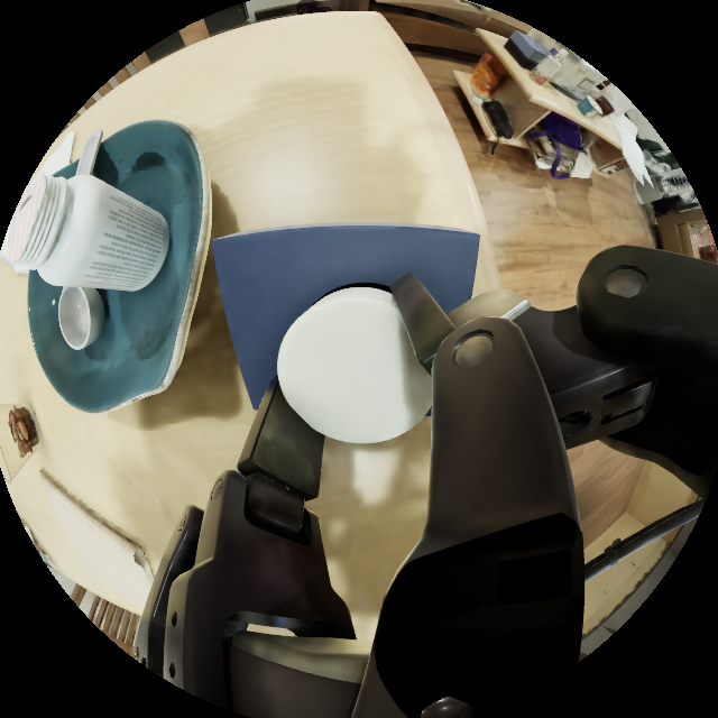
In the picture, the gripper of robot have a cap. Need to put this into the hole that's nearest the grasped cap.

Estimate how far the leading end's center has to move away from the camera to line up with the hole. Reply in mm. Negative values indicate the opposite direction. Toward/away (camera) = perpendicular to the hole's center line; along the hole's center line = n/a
0
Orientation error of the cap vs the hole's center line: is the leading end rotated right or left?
right
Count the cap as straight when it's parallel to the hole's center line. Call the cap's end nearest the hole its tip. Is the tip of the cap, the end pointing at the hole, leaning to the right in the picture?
Yes
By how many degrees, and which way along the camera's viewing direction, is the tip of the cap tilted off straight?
9° away from the camera
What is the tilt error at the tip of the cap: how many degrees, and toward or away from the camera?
9° away from the camera
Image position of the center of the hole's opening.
(365, 347)
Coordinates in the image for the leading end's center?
(361, 356)
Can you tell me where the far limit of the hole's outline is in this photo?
(362, 397)
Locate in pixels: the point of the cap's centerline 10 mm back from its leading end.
(358, 370)
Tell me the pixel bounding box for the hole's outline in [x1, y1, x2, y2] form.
[299, 282, 431, 397]
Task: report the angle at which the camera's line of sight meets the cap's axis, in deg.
24
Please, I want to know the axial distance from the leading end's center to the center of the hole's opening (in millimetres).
6
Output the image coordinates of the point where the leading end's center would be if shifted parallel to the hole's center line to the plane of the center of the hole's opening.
(362, 346)
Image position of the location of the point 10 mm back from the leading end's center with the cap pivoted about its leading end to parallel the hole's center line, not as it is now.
(360, 375)
